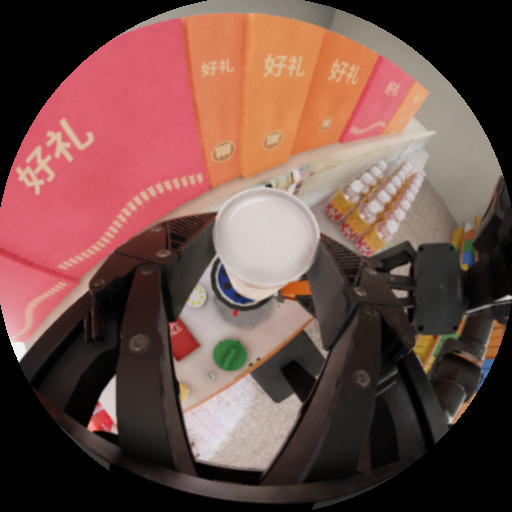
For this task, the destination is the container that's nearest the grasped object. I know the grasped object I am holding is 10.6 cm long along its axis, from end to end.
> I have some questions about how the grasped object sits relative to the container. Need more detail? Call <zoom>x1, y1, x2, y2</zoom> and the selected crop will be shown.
<zoom>200, 200, 350, 350</zoom>
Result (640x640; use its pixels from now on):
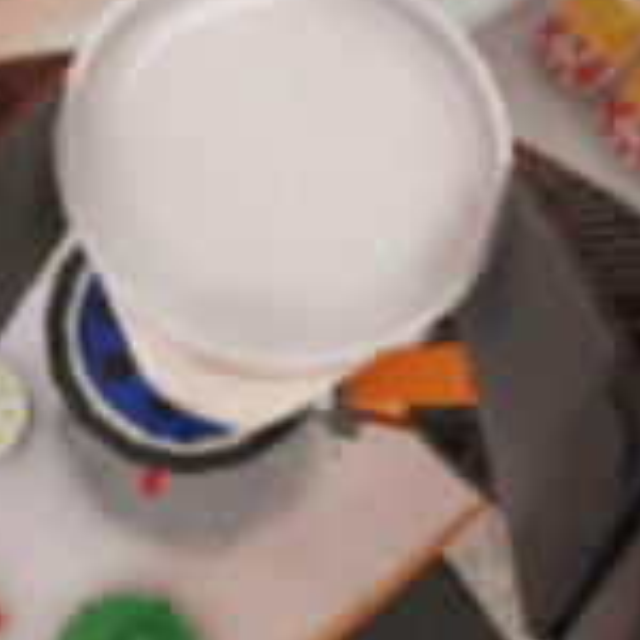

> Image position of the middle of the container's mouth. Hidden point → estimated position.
(189, 326)

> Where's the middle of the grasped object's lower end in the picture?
(239, 308)

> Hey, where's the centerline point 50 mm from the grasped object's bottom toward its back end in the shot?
(255, 253)

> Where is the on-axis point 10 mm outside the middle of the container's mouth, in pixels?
(189, 319)

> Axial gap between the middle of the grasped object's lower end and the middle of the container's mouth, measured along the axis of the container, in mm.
Unclear when looking along the axis: roughly 0 to 11 mm. A look from the side would help.

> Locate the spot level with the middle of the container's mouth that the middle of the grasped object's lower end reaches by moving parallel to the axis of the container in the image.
(238, 313)

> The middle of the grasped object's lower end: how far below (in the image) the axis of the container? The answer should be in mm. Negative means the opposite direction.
-3.9

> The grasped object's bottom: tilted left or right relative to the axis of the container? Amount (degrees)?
0°

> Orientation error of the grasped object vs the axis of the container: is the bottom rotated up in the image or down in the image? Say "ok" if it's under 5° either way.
ok

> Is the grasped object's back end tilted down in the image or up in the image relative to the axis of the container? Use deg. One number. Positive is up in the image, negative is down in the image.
0
